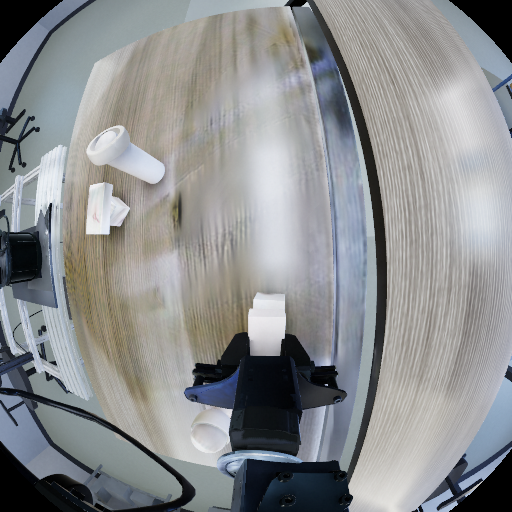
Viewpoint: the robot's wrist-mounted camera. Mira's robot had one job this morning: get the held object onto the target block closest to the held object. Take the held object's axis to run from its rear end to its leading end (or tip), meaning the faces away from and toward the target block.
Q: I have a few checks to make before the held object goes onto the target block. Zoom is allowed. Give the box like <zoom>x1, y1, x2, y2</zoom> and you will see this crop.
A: <zoom>200, 300, 310, 410</zoom>
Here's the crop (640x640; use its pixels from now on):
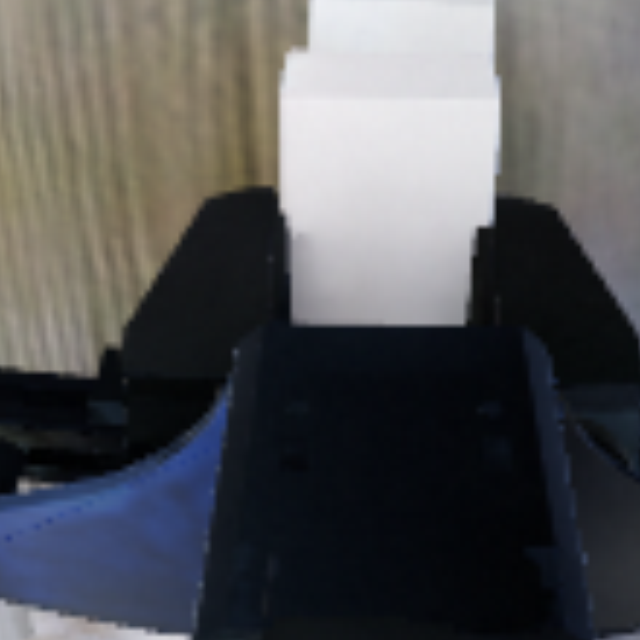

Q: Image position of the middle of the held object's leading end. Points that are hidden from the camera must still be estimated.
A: x=383, y=223

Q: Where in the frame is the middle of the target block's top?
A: x=393, y=173

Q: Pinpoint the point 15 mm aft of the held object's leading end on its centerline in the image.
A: x=383, y=280

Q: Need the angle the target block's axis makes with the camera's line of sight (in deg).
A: 23°

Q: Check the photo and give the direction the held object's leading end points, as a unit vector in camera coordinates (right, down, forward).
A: [0.04, -0.21, 0.98]

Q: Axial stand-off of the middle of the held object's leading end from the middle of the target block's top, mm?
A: Can't tell exactly from this far: roughly 0 to 22 mm. A closer look would settle it.

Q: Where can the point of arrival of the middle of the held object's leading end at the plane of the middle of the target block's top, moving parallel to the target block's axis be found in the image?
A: x=392, y=174

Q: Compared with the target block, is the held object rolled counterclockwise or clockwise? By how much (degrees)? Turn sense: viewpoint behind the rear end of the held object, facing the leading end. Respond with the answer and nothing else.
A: counterclockwise, 2°

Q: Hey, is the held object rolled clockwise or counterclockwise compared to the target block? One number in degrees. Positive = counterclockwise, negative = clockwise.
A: 2

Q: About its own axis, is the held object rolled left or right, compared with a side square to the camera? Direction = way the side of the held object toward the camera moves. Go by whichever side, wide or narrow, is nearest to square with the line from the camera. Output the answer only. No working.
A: right

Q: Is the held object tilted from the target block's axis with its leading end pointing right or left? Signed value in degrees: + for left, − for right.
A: 6

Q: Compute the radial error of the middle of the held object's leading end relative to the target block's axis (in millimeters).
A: 0 mm
